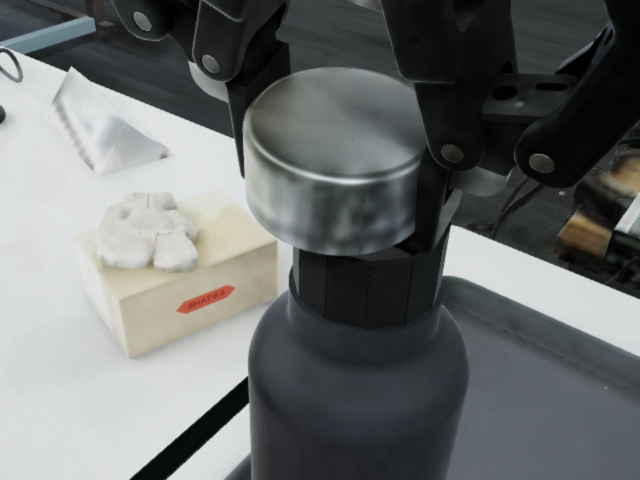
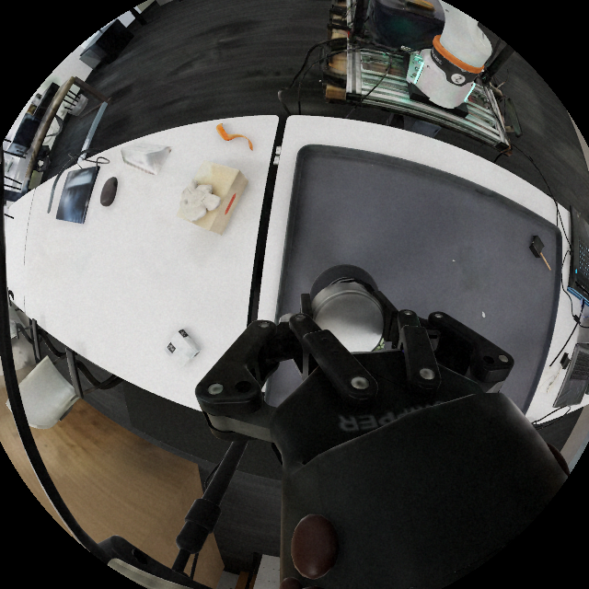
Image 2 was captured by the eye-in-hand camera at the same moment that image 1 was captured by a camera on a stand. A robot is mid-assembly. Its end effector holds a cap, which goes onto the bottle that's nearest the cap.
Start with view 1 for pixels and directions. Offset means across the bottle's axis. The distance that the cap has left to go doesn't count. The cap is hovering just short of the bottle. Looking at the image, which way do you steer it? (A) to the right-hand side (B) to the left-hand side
A

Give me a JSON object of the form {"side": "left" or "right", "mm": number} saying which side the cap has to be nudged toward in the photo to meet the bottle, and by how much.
{"side": "right", "mm": 10.0}

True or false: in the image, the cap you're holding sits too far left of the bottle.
True

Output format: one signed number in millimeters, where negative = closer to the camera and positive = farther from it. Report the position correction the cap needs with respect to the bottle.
1.1

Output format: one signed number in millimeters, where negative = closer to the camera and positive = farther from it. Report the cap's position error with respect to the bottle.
-1.1

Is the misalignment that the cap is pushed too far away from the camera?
No

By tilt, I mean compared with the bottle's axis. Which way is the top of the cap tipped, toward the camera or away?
toward

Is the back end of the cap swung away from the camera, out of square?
No
